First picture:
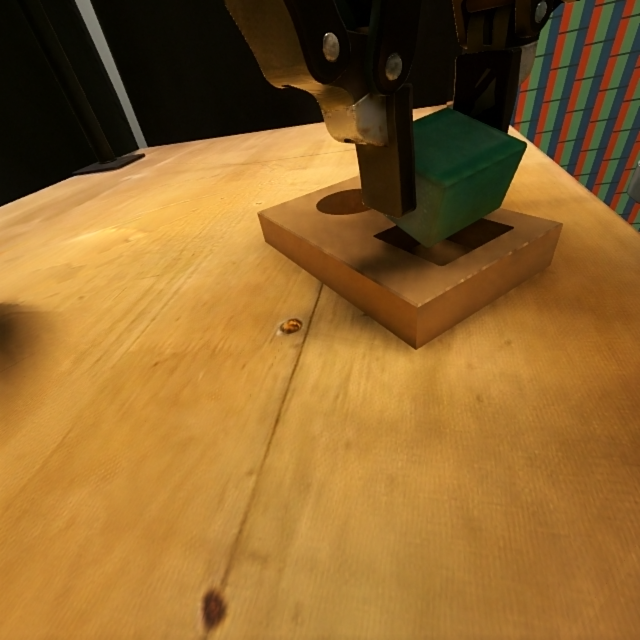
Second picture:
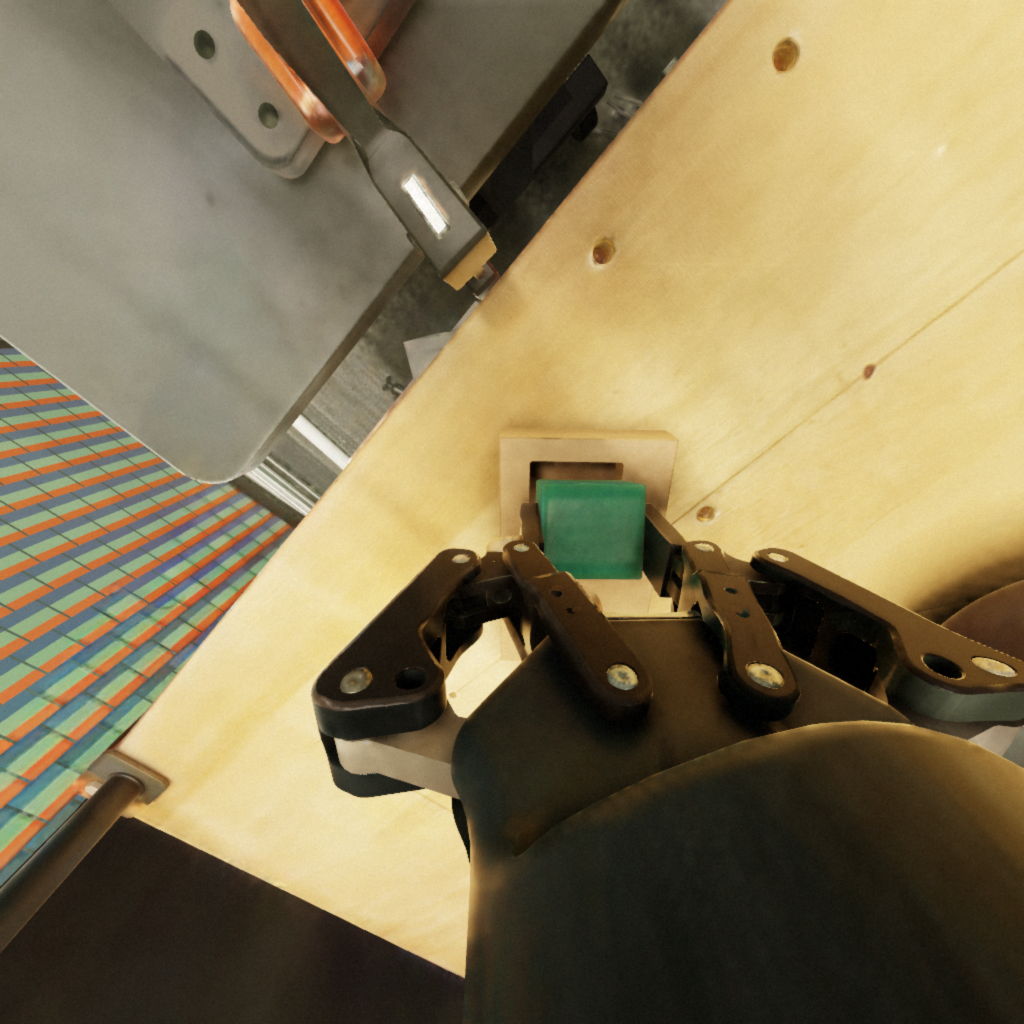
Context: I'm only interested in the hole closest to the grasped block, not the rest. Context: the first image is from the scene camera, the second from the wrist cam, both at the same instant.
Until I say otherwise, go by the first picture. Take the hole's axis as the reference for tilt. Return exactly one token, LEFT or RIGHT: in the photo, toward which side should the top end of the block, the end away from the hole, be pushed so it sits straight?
LEFT

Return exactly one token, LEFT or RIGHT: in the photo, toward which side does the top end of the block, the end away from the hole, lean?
RIGHT

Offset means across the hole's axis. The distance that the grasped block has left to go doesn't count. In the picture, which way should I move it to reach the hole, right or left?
right

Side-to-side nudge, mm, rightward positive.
5 mm

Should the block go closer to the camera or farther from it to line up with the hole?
Closer

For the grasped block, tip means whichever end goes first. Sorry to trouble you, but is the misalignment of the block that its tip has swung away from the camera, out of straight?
Yes

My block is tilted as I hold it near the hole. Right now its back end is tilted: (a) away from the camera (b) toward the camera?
b
